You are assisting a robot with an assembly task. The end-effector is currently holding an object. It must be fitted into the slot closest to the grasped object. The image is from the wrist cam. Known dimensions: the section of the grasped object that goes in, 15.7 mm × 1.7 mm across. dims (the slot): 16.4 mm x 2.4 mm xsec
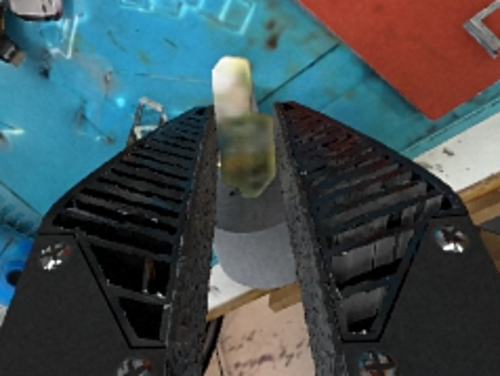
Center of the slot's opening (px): (255, 187)
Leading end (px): (253, 196)
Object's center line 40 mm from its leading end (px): (226, 75)
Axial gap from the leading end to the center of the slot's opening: 1 mm
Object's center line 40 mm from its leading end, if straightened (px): (213, 74)
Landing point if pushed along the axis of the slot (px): (254, 199)
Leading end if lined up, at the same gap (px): (254, 185)
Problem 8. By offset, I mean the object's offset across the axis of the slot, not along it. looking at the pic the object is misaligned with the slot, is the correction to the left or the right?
to the right
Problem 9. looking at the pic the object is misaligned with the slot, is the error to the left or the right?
to the left
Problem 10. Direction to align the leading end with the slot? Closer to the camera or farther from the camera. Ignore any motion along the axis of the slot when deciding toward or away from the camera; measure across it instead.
Farther
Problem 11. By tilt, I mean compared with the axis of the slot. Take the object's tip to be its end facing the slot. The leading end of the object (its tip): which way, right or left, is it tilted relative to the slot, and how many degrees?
Left, 4°
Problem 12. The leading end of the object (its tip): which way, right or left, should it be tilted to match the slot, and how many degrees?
Right, 4°
